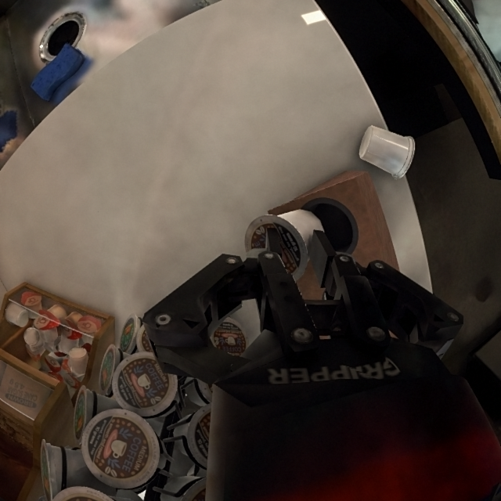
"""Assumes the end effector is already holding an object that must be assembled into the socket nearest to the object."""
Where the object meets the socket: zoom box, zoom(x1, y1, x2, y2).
zoom(240, 170, 380, 310)
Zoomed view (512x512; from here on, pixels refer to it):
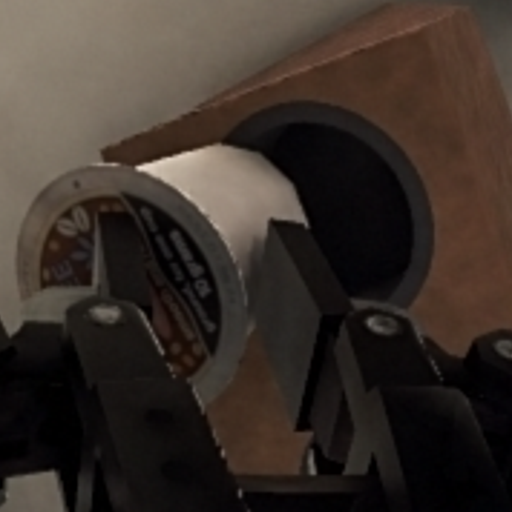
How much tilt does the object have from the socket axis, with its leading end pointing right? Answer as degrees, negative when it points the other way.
+0.6
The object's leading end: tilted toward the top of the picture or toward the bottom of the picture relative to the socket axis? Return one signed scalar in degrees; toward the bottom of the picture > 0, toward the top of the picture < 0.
-0.6
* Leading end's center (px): (232, 224)
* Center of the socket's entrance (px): (312, 225)
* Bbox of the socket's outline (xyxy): [218, 121, 413, 323]
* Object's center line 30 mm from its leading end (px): (165, 269)
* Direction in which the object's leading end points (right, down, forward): [0.60, -0.35, 0.72]
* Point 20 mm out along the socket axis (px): (276, 254)
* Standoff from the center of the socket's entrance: 2.5 mm
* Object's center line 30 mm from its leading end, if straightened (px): (166, 267)
